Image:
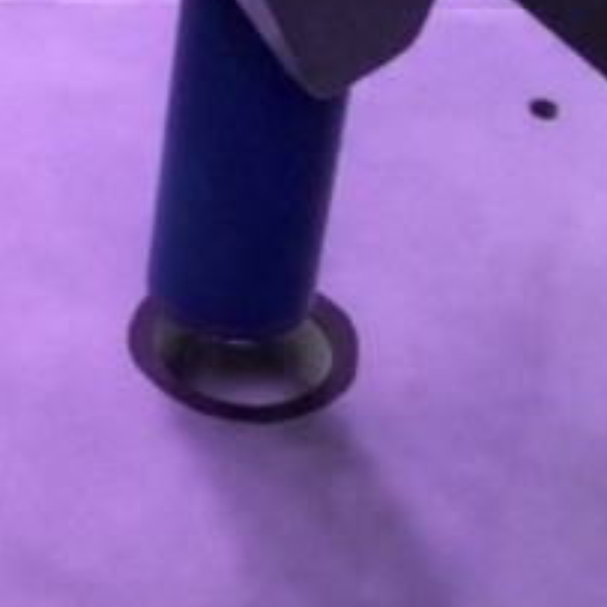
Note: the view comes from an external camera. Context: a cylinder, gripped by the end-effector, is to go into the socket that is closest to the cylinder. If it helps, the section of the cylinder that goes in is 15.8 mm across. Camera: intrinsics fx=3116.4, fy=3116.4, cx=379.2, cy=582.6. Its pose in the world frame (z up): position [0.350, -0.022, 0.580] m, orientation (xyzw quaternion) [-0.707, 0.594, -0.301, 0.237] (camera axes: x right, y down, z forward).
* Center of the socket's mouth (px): (244, 343)
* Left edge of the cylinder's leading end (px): (144, 276)
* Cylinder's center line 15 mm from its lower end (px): (249, 161)
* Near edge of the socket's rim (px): (235, 404)
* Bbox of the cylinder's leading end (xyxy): [144, 236, 313, 346]
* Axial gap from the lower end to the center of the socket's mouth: 8 mm
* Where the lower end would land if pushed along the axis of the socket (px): (220, 351)
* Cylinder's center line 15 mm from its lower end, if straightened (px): (247, 162)
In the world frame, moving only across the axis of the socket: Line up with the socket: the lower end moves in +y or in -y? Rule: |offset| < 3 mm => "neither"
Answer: neither
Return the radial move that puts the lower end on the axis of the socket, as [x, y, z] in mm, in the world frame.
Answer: [1.8, -2.0, 0.0]
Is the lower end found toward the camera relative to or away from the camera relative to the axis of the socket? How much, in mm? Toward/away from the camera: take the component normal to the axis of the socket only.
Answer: 2 mm toward
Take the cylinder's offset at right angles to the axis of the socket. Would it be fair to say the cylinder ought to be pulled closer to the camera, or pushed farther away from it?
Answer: pushed
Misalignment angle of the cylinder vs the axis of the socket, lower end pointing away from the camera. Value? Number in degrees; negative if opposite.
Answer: -1
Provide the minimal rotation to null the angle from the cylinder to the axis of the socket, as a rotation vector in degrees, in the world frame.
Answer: [0, -1, 0]
